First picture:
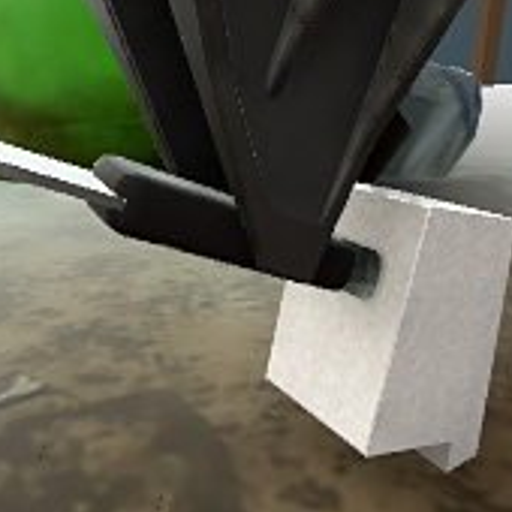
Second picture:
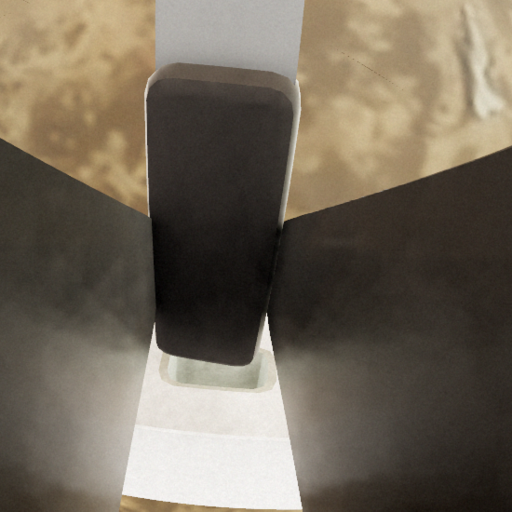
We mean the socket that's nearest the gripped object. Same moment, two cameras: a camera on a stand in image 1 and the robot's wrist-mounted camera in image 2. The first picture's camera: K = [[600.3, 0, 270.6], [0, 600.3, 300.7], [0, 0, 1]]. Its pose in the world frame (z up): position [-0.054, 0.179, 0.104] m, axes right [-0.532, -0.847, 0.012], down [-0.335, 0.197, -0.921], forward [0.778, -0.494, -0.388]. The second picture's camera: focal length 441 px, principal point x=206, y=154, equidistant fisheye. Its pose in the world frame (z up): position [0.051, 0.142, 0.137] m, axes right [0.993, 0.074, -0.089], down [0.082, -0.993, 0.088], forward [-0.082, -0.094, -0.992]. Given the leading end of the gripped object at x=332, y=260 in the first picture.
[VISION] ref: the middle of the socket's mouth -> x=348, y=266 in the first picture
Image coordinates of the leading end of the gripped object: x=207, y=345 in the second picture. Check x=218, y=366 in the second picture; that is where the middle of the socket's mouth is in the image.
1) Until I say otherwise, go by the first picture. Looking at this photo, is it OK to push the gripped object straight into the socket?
No. Tilt the gripped object's tail end 10 degrees down in the image and 2 degrees away from the camera, pivoting on its leading end. Turn it 5 degrees counterclockwise, as seen from its tail end. Shift the gripped object 1 mm down in the image and 3 mm away from the camera. Then slide it straight in.
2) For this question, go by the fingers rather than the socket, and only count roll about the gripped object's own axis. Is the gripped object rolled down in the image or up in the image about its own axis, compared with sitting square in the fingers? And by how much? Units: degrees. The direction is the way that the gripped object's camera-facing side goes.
10 degrees down
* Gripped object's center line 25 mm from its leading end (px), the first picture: x=244, y=233
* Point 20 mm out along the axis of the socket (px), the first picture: x=280, y=262
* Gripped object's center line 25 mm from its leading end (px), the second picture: x=214, y=252
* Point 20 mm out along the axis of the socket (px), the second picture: x=225, y=292
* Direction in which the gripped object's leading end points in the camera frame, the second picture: [-0.04, 0.88, 0.47]
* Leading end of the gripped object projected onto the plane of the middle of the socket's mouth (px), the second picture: x=205, y=371
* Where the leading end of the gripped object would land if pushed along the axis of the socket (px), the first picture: x=357, y=262
